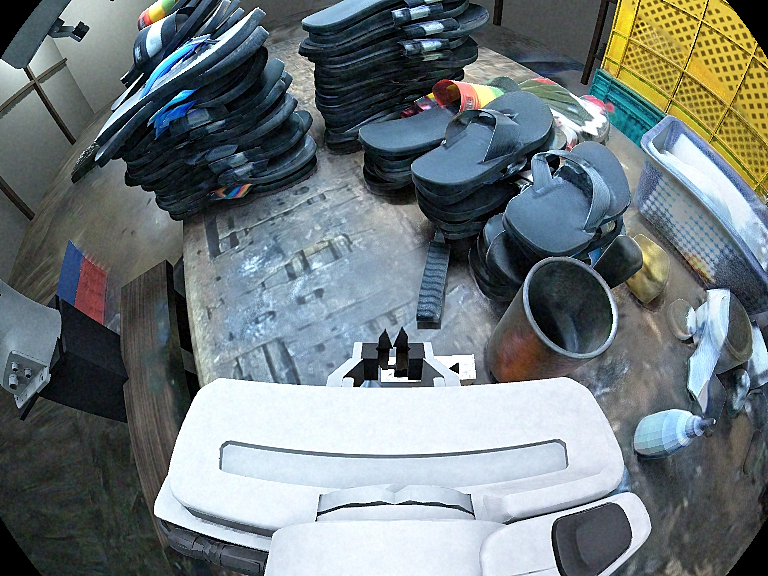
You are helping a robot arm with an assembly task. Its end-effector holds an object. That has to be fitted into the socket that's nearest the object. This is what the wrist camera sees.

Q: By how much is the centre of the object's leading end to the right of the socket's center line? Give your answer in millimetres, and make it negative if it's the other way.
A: -13.6
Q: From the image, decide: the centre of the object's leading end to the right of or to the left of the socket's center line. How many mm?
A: 13.6 mm left
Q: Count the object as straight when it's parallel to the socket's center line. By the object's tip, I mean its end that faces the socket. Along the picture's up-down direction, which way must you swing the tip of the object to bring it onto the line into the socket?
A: Downward
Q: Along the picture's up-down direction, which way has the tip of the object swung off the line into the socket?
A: Upward
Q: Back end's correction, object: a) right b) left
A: b
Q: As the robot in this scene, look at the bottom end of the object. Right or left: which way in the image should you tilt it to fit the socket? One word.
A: right
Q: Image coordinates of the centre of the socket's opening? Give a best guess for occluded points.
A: [408, 370]
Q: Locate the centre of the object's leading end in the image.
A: [391, 367]
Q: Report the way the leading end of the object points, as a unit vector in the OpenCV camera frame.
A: [0.02, 0.43, 0.90]
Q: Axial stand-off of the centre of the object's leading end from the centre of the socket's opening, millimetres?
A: Hard to tell from nearly end-on: probably 0 to 22 mm. A look from the side would help.
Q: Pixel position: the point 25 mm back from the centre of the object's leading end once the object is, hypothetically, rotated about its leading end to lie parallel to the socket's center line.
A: [390, 359]
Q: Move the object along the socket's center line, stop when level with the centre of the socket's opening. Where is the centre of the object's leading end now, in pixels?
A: [392, 370]
